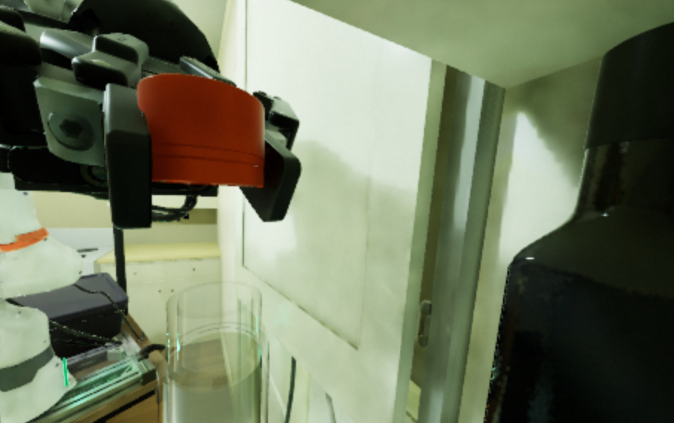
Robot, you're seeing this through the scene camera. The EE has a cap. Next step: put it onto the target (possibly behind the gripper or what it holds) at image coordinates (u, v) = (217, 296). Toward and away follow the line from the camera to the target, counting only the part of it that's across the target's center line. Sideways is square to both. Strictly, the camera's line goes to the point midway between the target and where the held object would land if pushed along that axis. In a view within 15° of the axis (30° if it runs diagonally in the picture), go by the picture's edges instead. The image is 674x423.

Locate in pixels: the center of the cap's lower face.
(208, 184)
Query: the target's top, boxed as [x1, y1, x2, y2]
[166, 281, 261, 319]
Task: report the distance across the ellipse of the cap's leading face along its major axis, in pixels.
122
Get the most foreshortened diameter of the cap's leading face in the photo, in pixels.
1
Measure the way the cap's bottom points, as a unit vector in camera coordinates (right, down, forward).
[-0.05, 0.99, 0.16]
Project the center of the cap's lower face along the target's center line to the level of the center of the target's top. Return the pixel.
(209, 292)
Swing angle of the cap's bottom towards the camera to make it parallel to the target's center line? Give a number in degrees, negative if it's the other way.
2
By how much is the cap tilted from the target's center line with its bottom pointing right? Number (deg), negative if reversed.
0
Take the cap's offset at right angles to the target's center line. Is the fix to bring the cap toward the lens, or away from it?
Toward the lens, 3.6 mm.
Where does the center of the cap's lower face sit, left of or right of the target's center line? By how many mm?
2.2 mm left
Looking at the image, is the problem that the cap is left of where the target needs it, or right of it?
It's left of it.
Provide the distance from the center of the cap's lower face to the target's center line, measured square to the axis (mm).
4.2
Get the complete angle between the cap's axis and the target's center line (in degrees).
2
